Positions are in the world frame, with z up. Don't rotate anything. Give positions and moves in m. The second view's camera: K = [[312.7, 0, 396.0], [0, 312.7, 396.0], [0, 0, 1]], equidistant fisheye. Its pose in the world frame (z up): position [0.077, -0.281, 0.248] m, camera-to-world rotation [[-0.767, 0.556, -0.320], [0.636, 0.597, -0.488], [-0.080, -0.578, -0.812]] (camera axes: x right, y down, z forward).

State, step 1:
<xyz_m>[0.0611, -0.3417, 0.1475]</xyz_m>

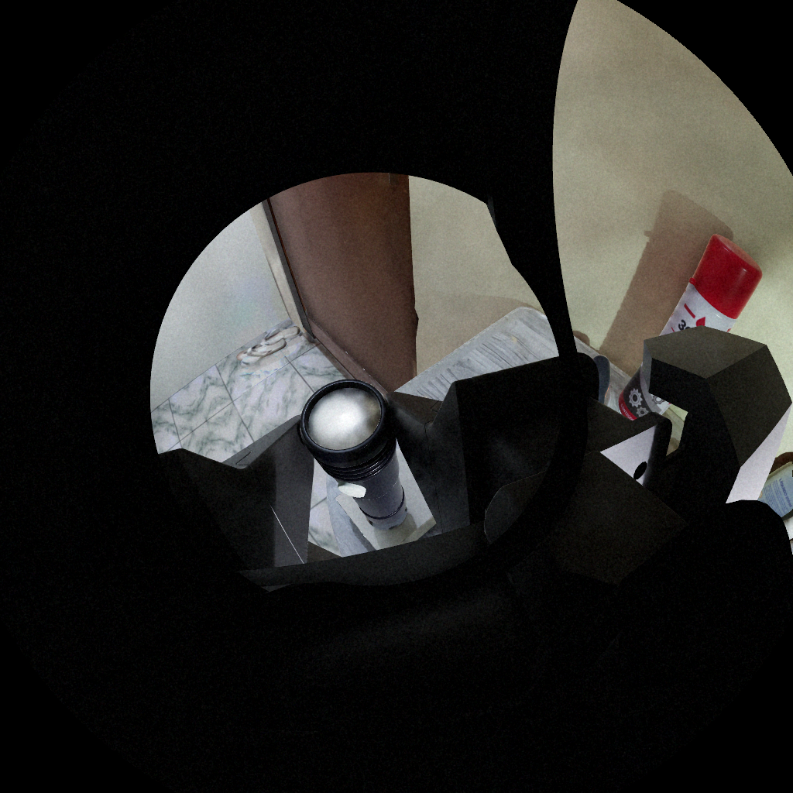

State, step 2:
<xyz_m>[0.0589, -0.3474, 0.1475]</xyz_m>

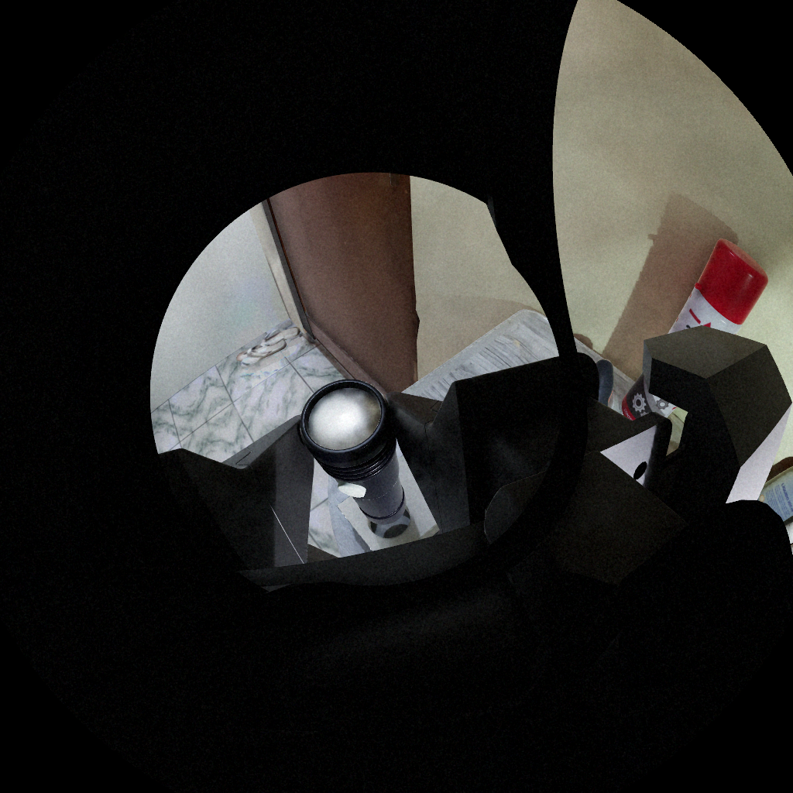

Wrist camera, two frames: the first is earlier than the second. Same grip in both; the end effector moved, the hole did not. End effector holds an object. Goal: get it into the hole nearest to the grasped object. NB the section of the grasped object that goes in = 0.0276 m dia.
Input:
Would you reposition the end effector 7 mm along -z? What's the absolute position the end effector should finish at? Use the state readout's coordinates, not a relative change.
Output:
[0.0589, -0.3474, 0.1405]
